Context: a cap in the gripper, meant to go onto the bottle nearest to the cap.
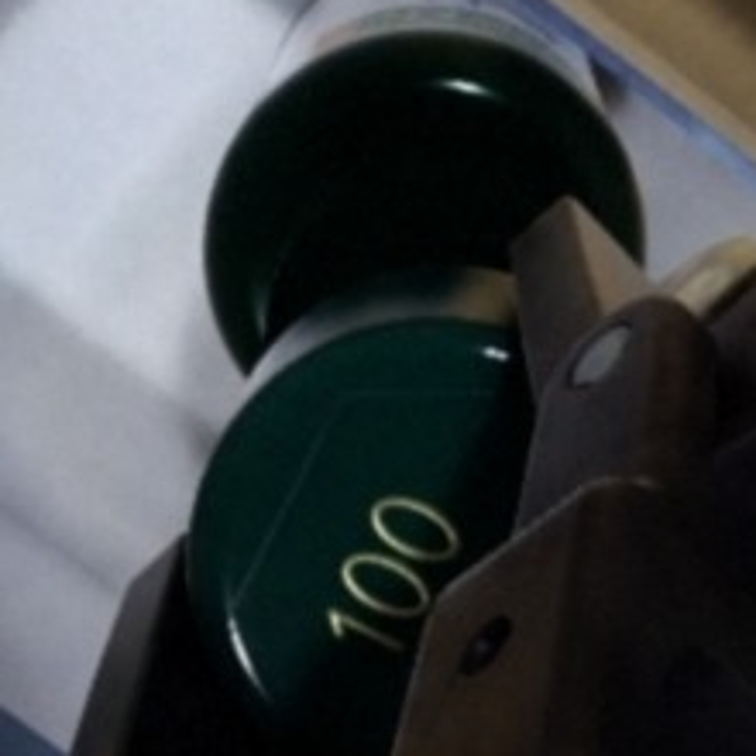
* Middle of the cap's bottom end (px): (445, 483)
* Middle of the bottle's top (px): (422, 333)
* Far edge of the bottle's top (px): (419, 488)
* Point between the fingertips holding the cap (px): (425, 461)
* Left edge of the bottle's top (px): (262, 331)
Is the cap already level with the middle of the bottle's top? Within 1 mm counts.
No
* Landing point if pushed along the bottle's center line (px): (445, 409)
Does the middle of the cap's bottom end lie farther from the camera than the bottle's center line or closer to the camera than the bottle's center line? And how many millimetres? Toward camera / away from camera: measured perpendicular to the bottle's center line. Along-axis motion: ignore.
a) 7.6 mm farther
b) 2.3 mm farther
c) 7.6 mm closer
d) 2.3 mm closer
a
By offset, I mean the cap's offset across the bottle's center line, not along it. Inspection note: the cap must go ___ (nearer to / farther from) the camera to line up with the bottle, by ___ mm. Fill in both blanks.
Nearer to, 7.6 mm
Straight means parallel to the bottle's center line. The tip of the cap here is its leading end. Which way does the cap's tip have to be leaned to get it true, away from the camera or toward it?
Toward
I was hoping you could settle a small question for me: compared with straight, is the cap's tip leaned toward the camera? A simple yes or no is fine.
No
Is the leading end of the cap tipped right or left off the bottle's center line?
Right
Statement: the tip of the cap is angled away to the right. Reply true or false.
true
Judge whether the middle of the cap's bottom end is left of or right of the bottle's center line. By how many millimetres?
Right, 2.4 mm
